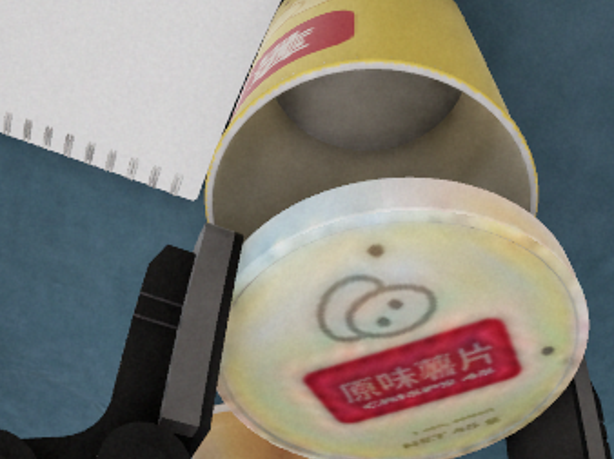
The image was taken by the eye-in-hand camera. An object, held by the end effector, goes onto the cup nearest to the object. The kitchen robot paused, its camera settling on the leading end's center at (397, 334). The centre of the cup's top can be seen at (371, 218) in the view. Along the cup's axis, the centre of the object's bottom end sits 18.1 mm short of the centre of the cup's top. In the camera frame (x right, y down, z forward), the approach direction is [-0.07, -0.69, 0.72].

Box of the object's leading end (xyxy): [212, 178, 574, 436]
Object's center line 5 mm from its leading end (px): (399, 354)
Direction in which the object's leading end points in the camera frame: [-0.10, -0.68, 0.73]
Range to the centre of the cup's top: 11.8 cm
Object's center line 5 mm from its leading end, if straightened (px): (398, 354)
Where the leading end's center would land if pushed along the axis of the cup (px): (393, 271)
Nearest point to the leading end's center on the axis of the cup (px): (373, 280)
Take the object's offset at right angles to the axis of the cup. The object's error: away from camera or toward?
Away from the camera.
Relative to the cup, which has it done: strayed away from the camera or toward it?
away
